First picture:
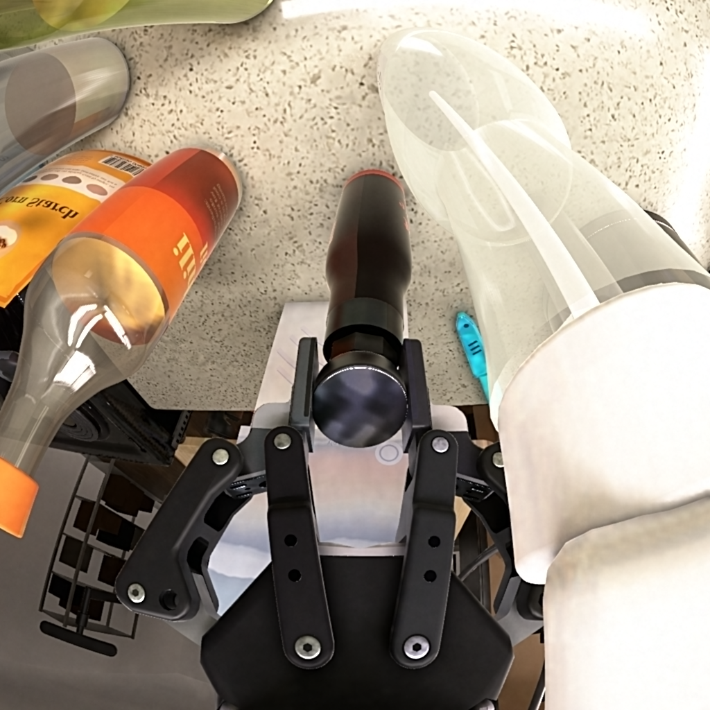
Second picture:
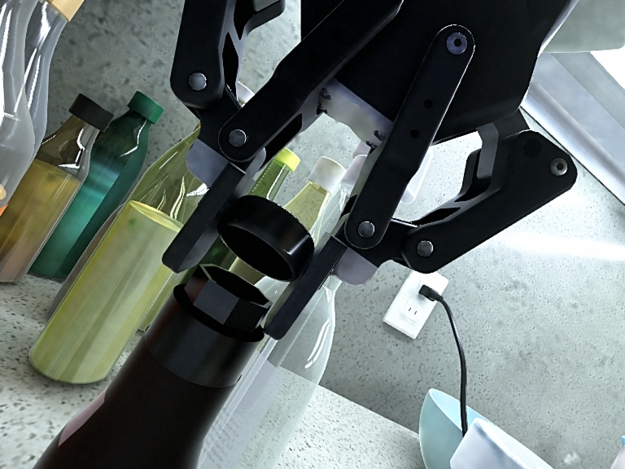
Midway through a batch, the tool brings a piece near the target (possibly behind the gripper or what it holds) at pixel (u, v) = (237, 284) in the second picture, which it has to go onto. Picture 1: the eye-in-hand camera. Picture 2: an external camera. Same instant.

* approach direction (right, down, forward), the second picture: [-0.53, 0.85, -0.03]
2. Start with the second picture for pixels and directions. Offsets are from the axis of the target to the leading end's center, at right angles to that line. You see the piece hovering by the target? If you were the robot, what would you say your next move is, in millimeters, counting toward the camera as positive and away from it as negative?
+2.9 mm
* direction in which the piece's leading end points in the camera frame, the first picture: [-0.01, -0.38, 0.92]
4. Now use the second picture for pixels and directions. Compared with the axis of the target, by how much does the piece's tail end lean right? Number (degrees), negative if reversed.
4
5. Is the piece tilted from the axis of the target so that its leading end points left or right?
left
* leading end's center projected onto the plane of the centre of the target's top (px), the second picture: [238, 282]
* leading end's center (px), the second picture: [255, 254]
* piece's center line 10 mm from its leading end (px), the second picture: [272, 232]
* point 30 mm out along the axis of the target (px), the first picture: [356, 442]
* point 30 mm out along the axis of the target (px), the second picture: [286, 206]
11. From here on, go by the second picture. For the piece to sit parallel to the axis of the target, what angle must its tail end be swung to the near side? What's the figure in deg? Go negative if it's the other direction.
26
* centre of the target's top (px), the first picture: [361, 373]
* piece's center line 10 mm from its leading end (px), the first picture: [359, 406]
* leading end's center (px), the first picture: [359, 391]
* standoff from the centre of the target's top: 11.0 mm
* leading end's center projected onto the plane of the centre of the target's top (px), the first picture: [361, 368]
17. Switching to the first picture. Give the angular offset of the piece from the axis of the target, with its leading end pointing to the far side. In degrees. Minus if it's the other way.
26
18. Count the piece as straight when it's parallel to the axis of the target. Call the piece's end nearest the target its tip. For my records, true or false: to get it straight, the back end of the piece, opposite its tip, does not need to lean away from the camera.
False
